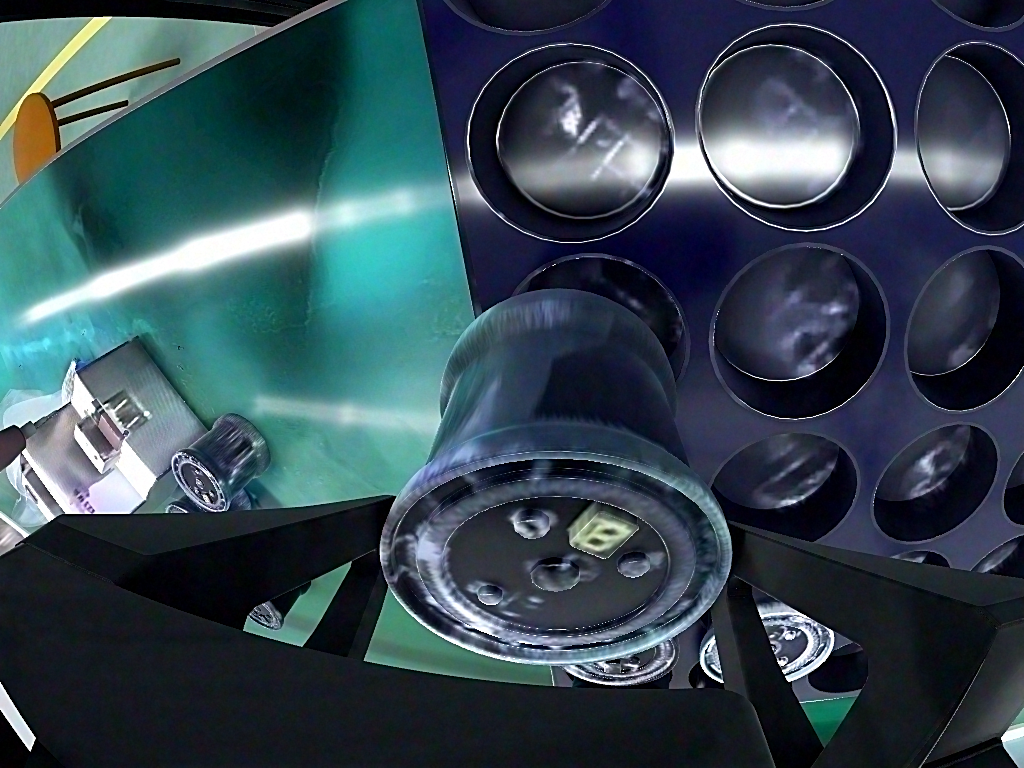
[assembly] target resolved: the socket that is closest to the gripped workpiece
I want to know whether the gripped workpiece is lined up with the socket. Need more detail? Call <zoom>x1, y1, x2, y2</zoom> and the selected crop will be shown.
<zoom>280, 100, 870, 690</zoom>
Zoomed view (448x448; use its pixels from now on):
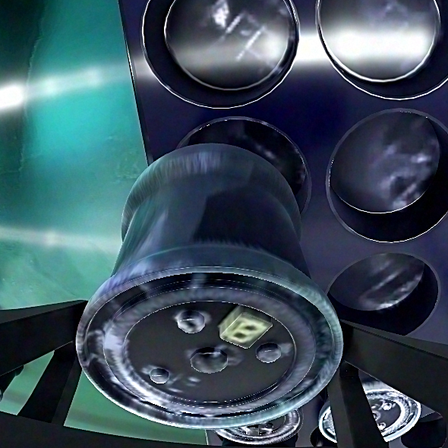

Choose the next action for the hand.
Swing the gripped workpiece's rear end 11° to the left, pivoting on its leading end. Move the gripped workpiece 5.6 mm to the right and 2.6 mm further from the camera. Then push it straight in.

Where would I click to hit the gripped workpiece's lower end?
[211, 223]

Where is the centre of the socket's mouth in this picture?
[238, 185]

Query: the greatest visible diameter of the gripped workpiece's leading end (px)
171

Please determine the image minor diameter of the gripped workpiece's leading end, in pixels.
145

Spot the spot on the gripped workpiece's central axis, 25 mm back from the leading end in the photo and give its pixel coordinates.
[210, 261]

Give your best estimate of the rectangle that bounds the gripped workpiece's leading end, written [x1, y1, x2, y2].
[126, 142, 296, 287]

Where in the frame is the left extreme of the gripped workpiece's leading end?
[127, 201]

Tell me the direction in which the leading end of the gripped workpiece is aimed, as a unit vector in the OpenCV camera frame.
[0.08, -0.52, 0.85]

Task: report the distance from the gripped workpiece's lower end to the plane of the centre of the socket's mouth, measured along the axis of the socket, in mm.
49.9

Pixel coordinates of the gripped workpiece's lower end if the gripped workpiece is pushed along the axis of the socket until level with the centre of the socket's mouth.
[229, 177]
